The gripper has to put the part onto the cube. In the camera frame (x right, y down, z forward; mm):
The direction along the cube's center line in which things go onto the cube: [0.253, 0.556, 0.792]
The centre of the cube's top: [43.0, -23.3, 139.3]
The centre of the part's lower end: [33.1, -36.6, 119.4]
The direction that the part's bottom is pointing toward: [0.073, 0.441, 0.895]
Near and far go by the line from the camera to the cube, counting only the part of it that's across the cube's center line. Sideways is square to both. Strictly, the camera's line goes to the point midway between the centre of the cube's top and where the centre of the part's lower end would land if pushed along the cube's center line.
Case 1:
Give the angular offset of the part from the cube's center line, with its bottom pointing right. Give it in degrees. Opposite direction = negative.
-11
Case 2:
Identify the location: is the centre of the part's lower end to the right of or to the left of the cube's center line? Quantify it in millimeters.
left, 3.5 mm
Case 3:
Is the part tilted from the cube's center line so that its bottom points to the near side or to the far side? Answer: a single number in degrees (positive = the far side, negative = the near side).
+7
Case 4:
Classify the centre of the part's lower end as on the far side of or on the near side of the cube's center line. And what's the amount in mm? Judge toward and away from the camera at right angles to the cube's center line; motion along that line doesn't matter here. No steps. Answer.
near side, 1.0 mm
